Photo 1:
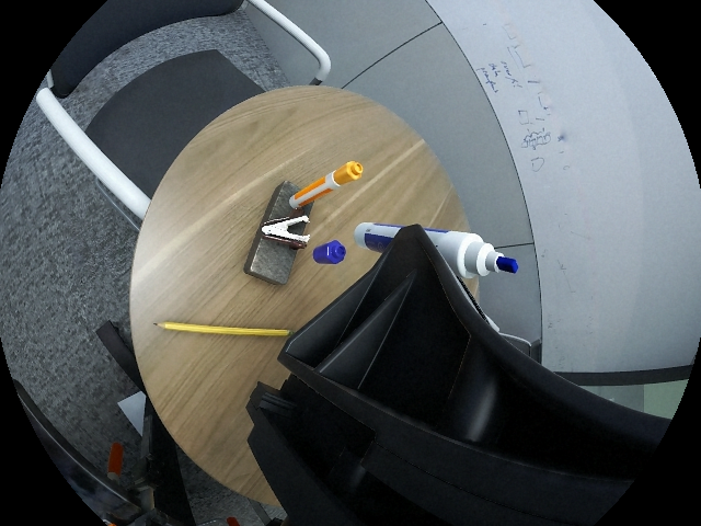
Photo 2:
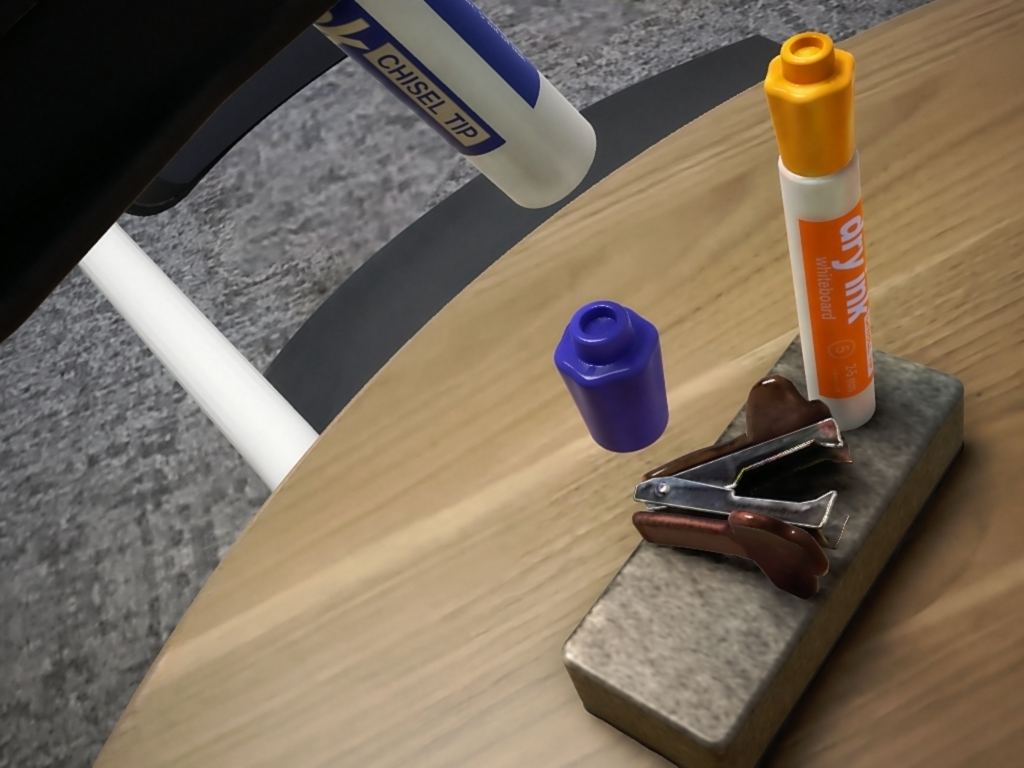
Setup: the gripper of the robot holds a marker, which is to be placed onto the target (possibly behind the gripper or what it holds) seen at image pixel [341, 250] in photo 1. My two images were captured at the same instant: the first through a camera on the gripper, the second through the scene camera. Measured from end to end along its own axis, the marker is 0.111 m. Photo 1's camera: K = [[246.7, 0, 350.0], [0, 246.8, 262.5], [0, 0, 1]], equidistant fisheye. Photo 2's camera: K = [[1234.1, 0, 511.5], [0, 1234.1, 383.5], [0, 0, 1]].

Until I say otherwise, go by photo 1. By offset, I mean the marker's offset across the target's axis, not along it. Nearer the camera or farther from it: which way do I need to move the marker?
Farther from it.
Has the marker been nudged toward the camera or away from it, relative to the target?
Toward it
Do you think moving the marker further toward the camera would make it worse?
Yes
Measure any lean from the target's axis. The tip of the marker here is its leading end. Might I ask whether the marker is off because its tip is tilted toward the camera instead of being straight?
No
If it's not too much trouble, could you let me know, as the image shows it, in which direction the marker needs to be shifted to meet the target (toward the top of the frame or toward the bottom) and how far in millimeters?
Toward the bottom of the frame, 7.6 mm
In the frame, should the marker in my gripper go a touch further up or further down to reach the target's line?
down
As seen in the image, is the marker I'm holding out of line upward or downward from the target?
upward
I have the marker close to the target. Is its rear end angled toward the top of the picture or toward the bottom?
Bottom
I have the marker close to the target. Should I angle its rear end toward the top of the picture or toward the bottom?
Top
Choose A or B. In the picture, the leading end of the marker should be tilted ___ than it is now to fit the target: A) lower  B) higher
A
